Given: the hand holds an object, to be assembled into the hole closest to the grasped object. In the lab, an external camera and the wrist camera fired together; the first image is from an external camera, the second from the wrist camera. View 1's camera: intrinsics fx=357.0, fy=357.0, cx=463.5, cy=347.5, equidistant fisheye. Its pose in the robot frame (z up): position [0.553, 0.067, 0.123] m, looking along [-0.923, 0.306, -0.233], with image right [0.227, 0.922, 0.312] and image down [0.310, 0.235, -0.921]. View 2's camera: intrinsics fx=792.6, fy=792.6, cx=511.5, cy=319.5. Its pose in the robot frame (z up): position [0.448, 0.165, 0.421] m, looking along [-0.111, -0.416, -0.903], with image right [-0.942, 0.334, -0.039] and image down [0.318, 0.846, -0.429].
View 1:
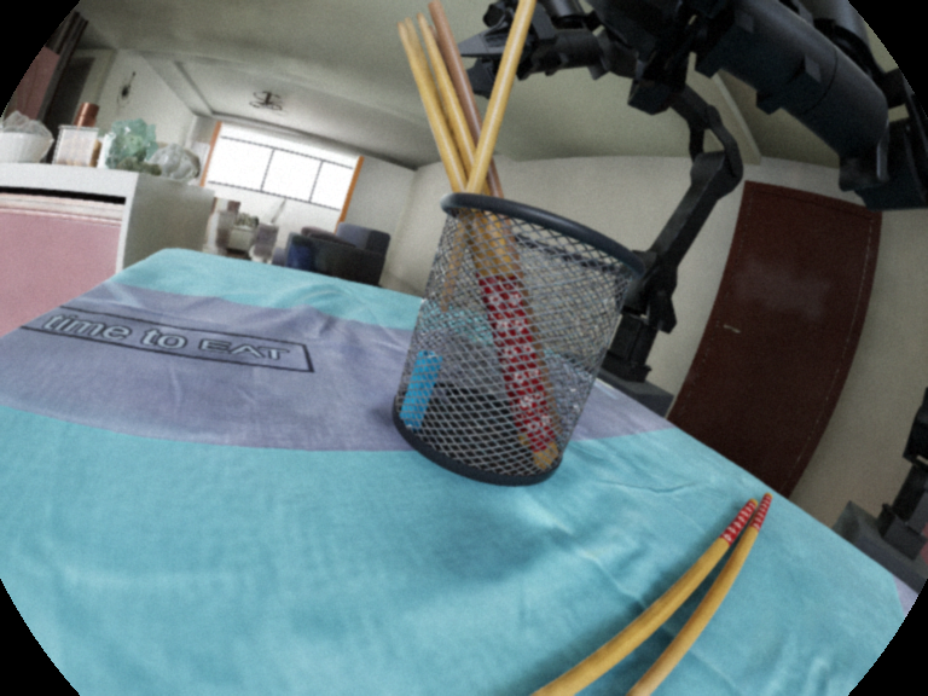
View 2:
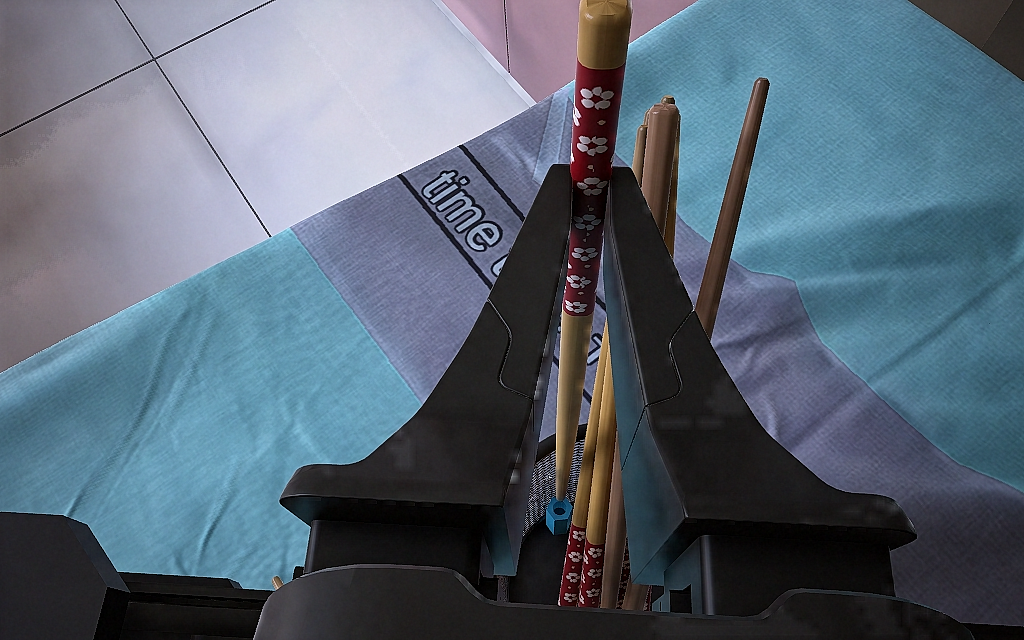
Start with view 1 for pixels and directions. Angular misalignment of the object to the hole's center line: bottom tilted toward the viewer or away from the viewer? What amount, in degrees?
1 degree toward

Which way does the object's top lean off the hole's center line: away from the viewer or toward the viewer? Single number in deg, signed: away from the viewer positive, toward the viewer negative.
1

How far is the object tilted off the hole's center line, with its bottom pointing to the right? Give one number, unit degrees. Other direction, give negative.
4

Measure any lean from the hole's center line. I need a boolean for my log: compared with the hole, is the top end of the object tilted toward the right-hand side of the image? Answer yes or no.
no
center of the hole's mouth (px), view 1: (430, 354)
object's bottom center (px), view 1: (442, 312)
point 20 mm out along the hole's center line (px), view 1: (445, 308)
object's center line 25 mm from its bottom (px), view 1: (458, 250)
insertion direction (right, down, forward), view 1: [-0.31, 0.92, 0.23]
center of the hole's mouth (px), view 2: (559, 508)
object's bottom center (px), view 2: (560, 497)
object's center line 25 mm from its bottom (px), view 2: (562, 477)
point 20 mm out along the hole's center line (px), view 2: (560, 497)
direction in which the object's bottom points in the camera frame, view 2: [0.03, 0.49, 0.87]
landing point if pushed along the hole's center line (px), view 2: (559, 506)
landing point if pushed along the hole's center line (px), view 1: (429, 354)

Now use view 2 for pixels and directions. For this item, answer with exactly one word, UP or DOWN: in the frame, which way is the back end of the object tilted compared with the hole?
UP

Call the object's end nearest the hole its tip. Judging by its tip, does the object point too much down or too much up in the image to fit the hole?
down
